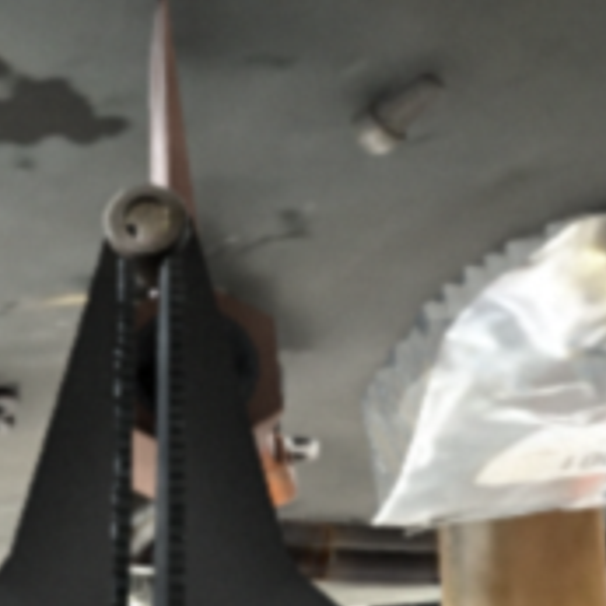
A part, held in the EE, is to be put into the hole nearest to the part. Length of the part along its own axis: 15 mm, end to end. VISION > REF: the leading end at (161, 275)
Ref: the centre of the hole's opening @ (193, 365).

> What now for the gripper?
Tilt the part's rear end 7° right and 10° away from the camera, pivoting on its leading end. Move the part 4.5 mm right and 7.0 mm toward the camera. Then slide it straight in.
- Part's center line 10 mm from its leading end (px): (152, 239)
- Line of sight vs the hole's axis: 20°
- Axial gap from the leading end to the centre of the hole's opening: 1.2 mm
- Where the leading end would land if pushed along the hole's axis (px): (160, 280)
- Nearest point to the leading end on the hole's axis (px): (194, 361)
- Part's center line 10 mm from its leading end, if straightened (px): (171, 223)
